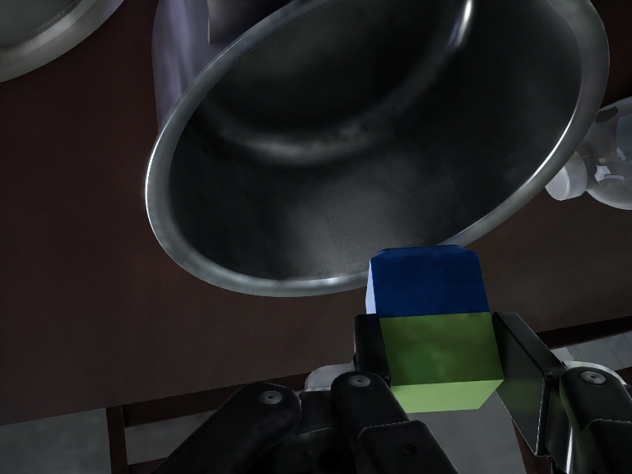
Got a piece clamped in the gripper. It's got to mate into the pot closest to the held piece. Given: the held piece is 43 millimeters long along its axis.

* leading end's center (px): (415, 265)
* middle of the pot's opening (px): (381, 172)
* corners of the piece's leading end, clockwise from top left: (375, 247), (465, 242), (450, 281), (370, 286)
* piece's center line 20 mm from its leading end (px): (424, 323)
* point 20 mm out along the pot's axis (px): (402, 220)
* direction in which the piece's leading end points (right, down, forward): [-0.05, -0.86, 0.50]
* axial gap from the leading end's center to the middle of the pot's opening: 31.0 mm
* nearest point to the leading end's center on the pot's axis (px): (415, 248)
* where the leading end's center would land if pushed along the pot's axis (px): (383, 191)
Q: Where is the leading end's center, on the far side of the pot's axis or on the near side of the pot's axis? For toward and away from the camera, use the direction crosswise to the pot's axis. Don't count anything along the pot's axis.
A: far side
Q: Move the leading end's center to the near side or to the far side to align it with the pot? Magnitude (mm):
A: 11.1 mm to the near side
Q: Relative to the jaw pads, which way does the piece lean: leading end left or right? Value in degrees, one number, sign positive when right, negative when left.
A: -2
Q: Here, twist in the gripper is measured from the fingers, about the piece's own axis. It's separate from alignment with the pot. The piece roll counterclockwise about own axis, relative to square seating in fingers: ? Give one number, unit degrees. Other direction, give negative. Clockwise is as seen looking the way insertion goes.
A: 1
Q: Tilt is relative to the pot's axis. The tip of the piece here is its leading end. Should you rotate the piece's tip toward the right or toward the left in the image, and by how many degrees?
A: Toward the left, 13°
